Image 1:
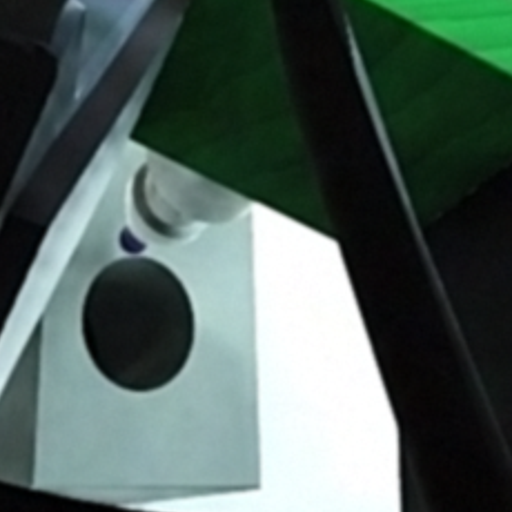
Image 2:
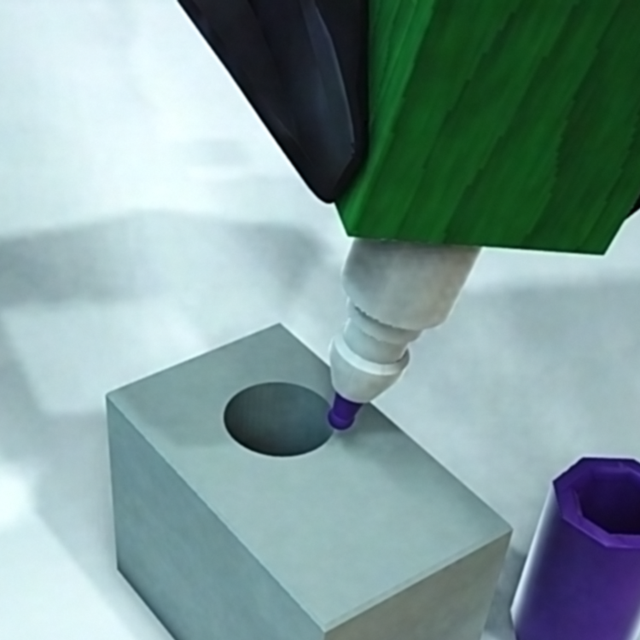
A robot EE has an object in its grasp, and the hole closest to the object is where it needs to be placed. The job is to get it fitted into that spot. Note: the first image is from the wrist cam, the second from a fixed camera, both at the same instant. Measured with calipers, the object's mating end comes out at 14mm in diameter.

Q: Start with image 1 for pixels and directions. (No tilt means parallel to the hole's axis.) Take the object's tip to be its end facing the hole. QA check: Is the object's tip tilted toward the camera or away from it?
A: The tip is tilted 4° away from the camera.
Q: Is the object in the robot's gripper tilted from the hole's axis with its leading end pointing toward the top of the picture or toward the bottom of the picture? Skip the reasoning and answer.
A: down
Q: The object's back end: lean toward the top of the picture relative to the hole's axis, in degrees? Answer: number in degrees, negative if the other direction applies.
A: 12
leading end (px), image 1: (128, 244)
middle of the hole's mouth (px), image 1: (139, 322)
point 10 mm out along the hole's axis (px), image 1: (182, 308)
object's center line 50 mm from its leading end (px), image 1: (317, 41)
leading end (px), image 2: (337, 426)
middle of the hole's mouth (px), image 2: (279, 418)
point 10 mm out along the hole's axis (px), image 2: (283, 361)
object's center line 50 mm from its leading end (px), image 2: (484, 88)
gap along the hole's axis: 3.1 mm
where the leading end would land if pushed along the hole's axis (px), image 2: (335, 442)
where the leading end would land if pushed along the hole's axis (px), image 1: (116, 249)
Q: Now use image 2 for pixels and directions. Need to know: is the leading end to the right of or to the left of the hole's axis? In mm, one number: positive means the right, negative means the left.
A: 8.0
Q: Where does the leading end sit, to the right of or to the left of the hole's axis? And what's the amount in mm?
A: right, 8.0 mm
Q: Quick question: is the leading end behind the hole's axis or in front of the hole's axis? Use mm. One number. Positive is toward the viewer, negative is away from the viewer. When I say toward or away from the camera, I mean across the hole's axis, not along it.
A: 4.0
